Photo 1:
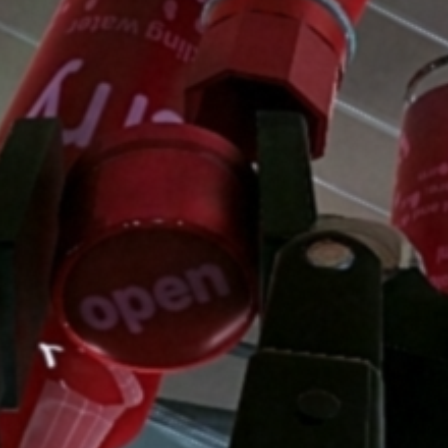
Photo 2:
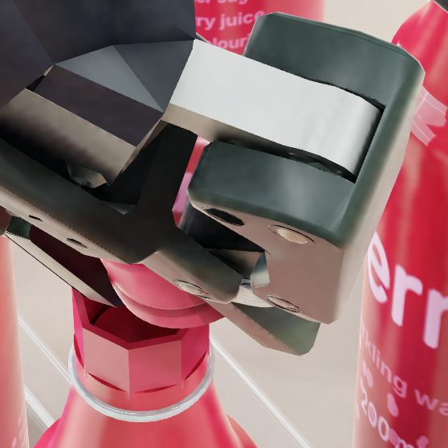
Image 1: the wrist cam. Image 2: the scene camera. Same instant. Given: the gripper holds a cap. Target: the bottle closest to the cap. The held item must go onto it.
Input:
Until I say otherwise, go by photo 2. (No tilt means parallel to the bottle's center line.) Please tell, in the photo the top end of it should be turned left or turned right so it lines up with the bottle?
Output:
right
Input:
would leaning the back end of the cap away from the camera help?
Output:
yes
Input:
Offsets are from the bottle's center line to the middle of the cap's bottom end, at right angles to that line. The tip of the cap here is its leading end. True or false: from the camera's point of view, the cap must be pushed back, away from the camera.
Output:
True
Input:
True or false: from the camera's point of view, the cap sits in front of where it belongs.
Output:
True
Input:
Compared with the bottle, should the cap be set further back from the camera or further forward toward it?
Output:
Further back
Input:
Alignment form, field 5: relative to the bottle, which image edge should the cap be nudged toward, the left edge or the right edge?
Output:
Left edge
